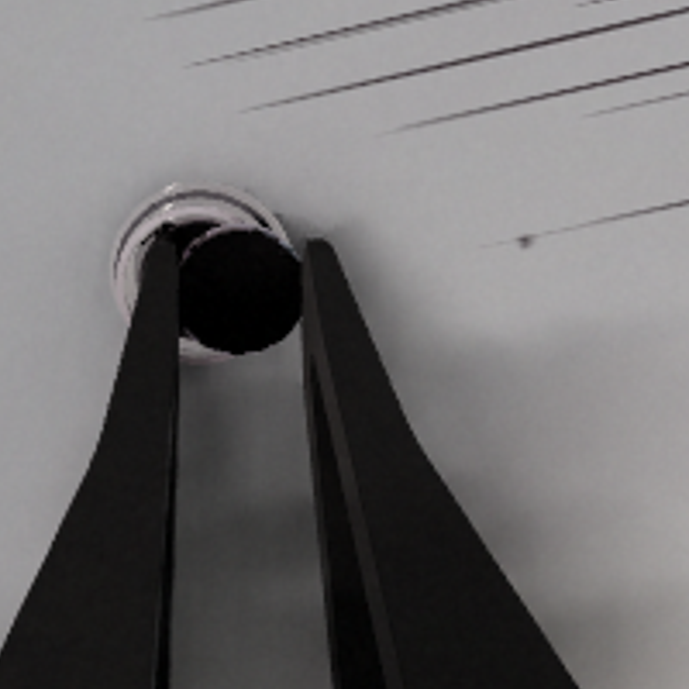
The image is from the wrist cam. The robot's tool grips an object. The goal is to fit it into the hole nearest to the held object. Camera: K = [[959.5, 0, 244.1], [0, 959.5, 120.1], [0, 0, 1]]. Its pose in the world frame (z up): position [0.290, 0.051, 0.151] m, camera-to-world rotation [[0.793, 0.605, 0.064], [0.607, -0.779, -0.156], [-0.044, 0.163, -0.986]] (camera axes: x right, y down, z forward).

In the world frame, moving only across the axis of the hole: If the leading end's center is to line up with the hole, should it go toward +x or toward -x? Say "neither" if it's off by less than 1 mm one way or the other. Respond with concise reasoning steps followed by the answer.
Move to the right ≈ -6.1 mm, along [0.90, 0.43, 0.00]
Move further from the camera ≈ 2.6 mm, along [0.43, -0.90, 0.00]
x: -6.1 × 0.9 + 2.6 × 0.43 = -4.4 mm
Answer: -x
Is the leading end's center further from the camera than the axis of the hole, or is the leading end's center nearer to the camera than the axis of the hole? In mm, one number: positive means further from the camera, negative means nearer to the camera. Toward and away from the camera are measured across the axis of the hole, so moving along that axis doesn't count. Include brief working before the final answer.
Leading end at (238, 285), hole at (197, 286)
Gap along the axis ≈ 2.7 mm
Pushed straight in, it lands at (239, 279)
Its miss has a component of 15.9 px nearer to the camera
Scale that way ≈ 6.22 px/mm
Offset = 15.9 / 6.22 = 2.6 mm
Answer: -2.6
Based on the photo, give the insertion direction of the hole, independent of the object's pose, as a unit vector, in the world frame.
[0.00, 0.00, -1.00]
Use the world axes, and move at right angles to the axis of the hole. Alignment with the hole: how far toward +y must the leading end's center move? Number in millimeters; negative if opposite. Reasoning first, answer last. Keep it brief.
Move to the right ≈ -6.1 mm, along [0.90, 0.43, 0.00]
Move further from the camera ≈ 2.6 mm, along [0.43, -0.90, 0.00]
y: -6.1 × 0.43 + 2.6 × -0.9 = -5.0 mm
Answer: -5.0
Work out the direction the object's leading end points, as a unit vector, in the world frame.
[-0.10, -0.04, -0.99]
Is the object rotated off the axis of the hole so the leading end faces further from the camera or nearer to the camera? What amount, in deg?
0°
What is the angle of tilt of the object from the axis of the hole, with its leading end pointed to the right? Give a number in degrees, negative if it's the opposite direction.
-6
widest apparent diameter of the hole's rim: 146 px
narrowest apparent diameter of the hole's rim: 138 px
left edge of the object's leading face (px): (173, 273)
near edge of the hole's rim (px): (212, 217)
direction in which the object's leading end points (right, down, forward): [-0.06, -0.19, 0.98]
